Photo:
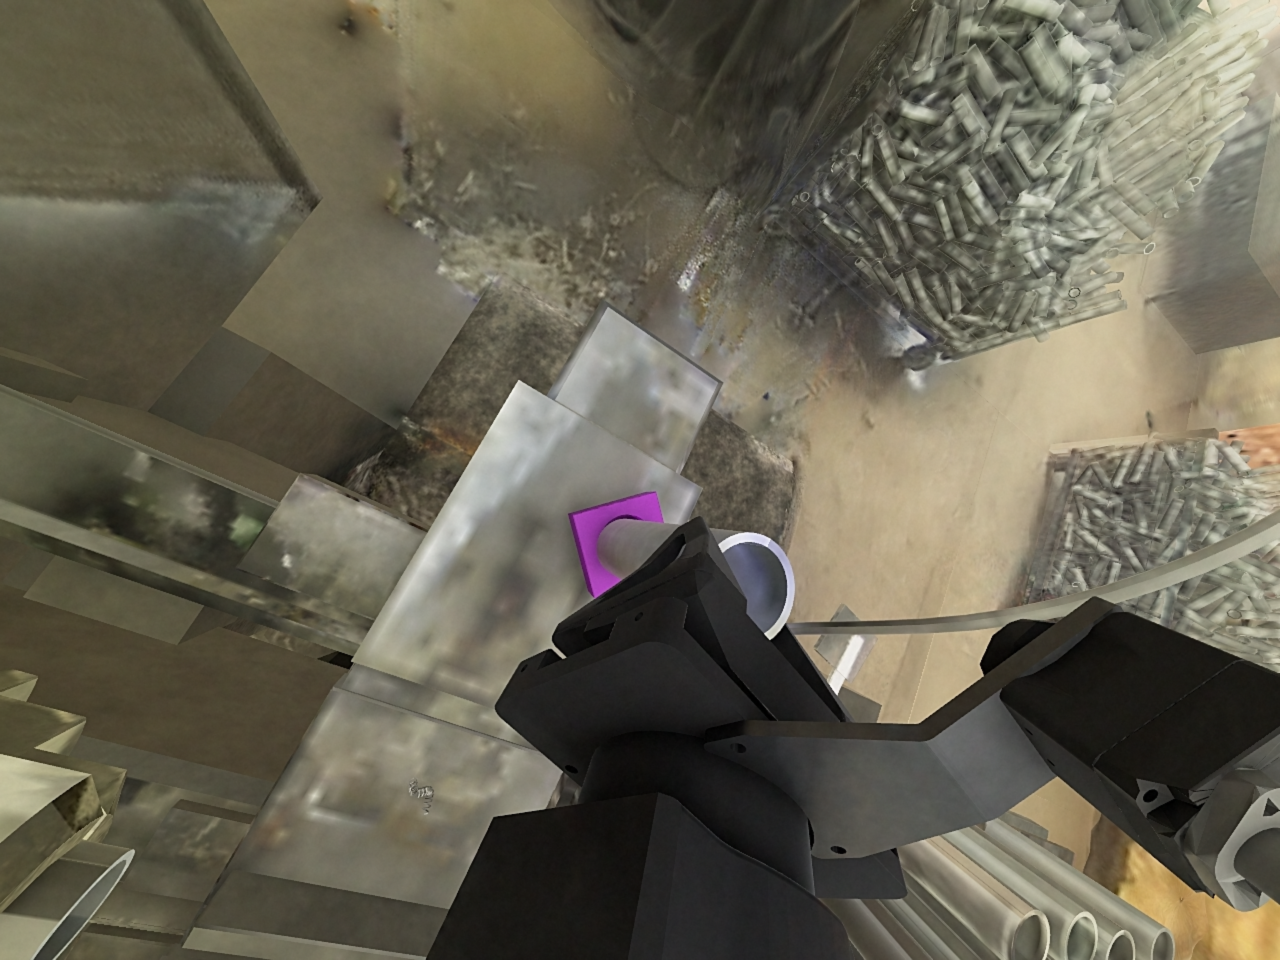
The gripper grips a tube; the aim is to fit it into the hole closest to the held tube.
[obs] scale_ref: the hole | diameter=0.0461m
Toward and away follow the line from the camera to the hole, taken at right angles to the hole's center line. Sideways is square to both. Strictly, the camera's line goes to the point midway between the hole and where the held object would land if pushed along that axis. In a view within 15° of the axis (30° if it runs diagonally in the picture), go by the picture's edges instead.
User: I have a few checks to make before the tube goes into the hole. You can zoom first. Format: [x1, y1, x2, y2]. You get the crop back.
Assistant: [580, 490, 690, 600]
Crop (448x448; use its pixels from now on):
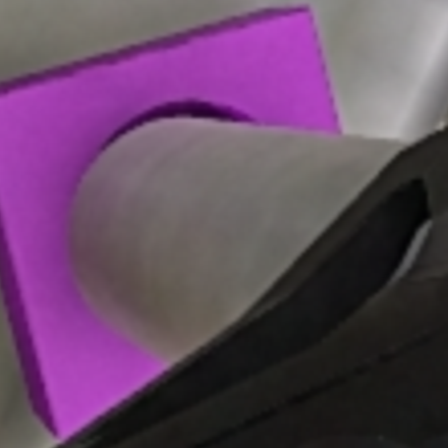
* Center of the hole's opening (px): (191, 216)
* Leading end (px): (180, 233)
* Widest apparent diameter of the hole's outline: 236 px
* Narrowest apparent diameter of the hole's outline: 220 px
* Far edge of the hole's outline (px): (292, 256)
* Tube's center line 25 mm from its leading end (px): (221, 247)
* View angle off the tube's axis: 18°
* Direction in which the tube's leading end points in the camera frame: [-0.33, 0.06, 0.94]
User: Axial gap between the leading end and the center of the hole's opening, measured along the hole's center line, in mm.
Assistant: Unclear from this far: probably 0 to 13 mm. A closer look would help.
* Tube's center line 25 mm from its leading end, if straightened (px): (220, 250)
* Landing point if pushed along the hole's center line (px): (175, 231)
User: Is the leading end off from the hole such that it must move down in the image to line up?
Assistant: No
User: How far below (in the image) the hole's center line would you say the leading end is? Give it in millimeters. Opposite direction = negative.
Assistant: 3.9
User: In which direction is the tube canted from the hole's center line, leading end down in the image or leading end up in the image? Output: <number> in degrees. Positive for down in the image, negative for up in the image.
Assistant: 1
